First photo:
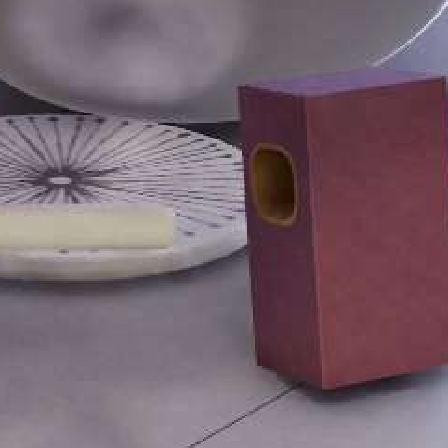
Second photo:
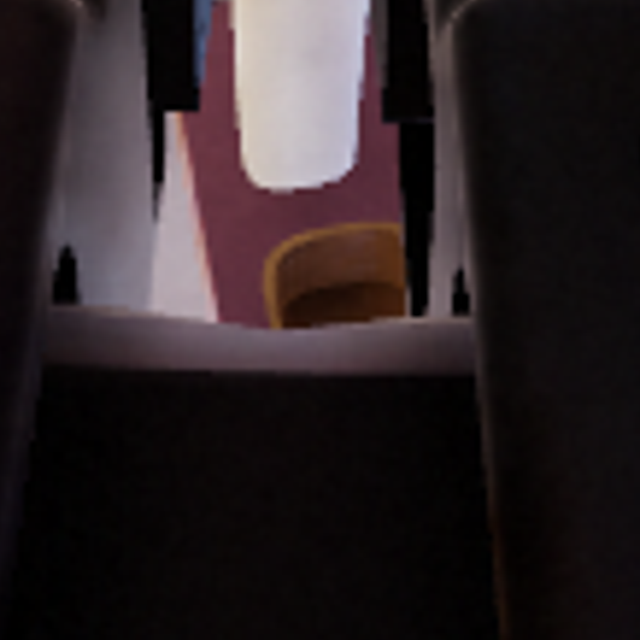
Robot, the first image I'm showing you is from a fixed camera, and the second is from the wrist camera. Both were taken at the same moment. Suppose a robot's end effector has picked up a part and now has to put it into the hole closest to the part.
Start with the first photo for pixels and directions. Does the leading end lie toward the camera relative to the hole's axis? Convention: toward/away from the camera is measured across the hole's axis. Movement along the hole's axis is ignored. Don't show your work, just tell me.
Yes

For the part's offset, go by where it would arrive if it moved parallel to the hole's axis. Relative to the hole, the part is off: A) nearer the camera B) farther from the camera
A

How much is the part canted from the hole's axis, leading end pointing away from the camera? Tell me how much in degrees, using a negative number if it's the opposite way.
2

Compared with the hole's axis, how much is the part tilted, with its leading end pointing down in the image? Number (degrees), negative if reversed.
7

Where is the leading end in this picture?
(165,226)

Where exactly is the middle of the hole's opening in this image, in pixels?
(273,184)

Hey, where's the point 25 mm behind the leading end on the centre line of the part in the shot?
(53,230)

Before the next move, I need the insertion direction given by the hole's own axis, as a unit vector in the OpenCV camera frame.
[0.86, -0.16, 0.48]

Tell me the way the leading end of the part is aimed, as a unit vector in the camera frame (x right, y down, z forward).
[0.86, -0.04, 0.52]

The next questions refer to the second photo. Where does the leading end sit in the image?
(297,150)

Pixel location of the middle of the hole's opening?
(351,291)

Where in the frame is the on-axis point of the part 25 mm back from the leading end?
(297,53)

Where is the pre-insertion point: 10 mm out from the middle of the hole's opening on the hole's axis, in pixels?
(352,253)

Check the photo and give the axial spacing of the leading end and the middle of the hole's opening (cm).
2.85 cm

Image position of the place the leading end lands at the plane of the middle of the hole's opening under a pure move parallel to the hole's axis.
(300,267)

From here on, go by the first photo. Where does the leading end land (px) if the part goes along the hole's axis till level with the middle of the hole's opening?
(287,205)
